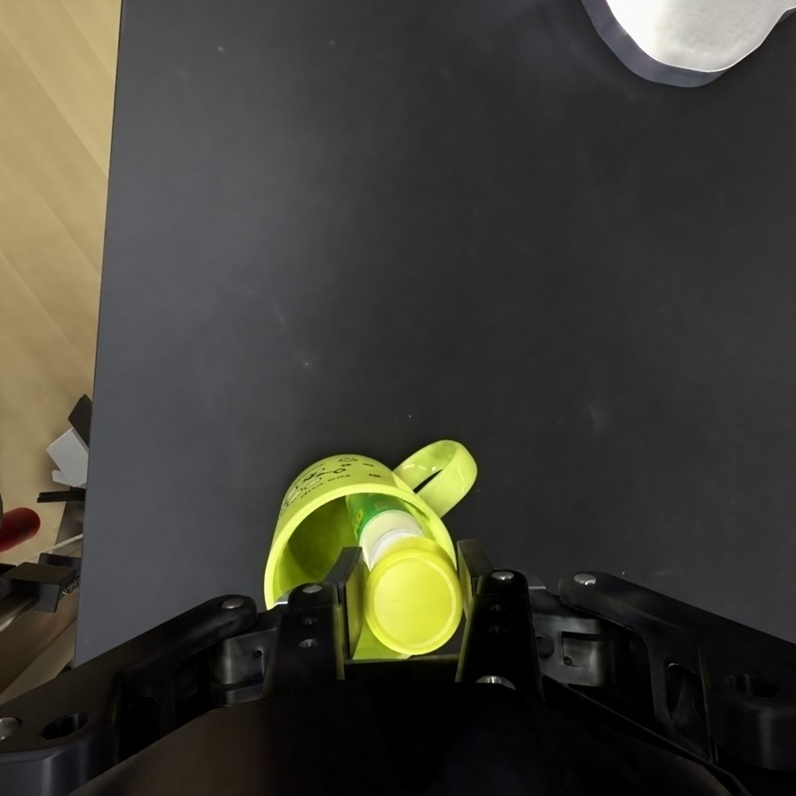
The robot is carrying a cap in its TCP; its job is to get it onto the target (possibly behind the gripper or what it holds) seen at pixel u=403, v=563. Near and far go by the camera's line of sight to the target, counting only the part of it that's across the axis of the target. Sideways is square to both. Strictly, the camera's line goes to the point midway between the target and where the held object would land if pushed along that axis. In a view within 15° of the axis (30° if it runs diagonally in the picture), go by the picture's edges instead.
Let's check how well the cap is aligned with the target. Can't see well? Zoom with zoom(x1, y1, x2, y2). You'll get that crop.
zoom(320, 490, 510, 680)
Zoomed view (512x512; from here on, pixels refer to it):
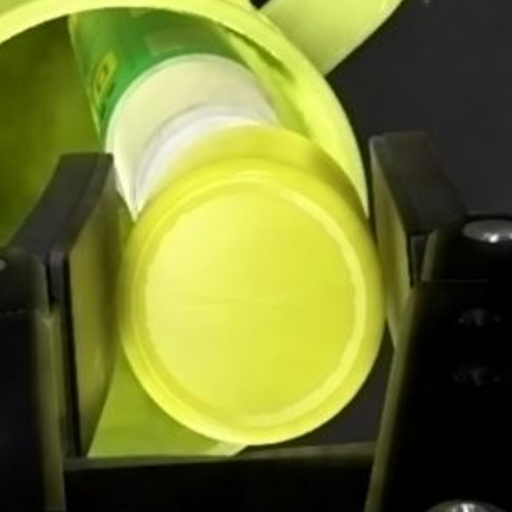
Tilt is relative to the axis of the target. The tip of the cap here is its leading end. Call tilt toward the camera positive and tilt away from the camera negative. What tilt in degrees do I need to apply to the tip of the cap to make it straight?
+16.4°
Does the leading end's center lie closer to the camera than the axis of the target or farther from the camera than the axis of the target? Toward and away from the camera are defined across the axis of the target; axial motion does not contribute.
closer
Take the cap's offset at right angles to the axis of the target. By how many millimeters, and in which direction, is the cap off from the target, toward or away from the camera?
1.6 mm toward the camera
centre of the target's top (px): (223, 199)
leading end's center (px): (254, 243)
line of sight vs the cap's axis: 11.8°
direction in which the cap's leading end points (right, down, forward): [0.05, 0.16, 0.99]
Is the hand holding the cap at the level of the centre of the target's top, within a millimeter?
no
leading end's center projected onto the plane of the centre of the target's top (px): (224, 187)
